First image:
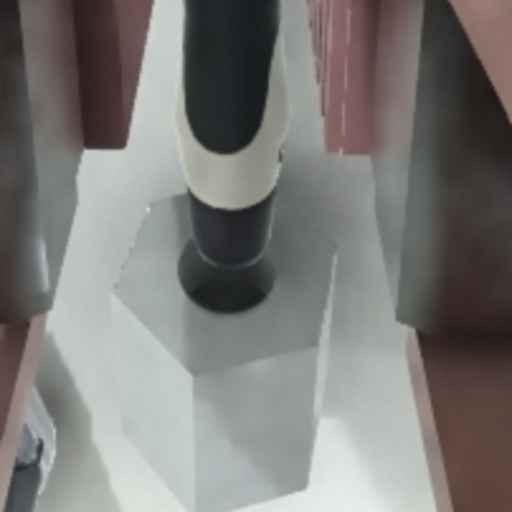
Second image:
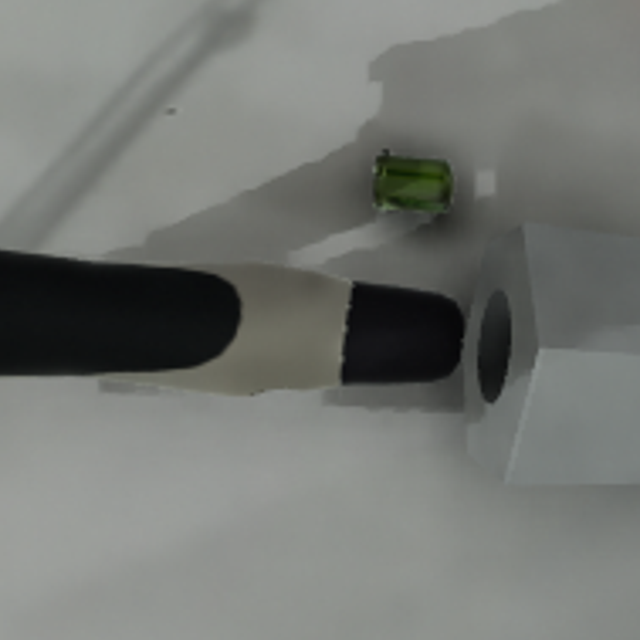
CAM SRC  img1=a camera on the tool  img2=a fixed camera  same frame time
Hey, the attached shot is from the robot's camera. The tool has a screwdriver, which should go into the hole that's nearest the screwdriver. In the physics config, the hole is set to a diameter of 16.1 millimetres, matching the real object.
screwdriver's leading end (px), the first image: (230, 248)
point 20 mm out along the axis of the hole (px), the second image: (344, 335)
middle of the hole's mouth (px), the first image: (227, 266)
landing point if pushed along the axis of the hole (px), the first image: (230, 269)
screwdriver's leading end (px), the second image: (460, 338)
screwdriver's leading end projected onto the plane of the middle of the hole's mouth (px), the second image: (494, 340)

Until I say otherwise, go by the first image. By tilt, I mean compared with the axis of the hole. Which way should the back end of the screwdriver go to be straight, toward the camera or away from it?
Toward the camera, by 4°.

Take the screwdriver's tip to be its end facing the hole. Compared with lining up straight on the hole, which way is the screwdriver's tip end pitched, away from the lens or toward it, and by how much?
Toward the lens, 4°
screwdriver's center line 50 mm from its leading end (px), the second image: (20, 314)

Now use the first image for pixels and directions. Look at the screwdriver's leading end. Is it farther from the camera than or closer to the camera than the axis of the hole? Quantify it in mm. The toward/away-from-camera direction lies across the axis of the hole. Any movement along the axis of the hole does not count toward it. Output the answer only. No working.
closer, 0.5 mm
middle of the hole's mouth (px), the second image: (493, 345)
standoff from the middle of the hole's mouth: 4.8 mm
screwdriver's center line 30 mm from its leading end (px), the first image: (231, 90)
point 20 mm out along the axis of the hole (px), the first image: (227, 174)
